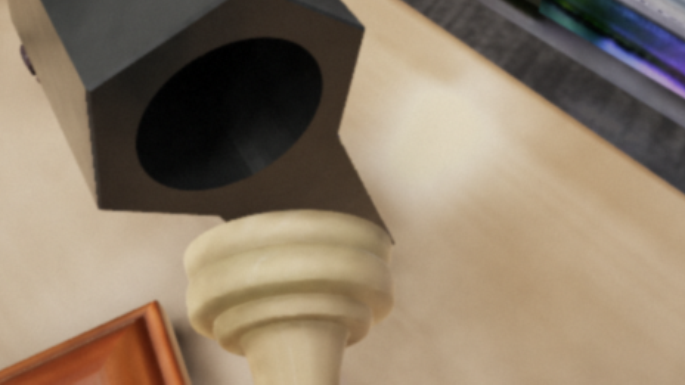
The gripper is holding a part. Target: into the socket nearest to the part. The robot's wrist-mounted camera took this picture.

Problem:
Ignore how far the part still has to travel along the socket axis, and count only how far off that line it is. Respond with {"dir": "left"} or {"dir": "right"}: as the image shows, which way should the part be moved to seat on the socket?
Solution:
{"dir": "right"}
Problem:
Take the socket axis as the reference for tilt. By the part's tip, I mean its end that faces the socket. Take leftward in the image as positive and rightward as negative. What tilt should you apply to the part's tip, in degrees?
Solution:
25°
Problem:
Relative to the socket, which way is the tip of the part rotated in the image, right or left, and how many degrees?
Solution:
Right, 25 degrees
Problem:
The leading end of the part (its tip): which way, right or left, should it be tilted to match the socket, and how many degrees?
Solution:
Left, 25°
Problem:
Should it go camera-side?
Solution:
Yes.
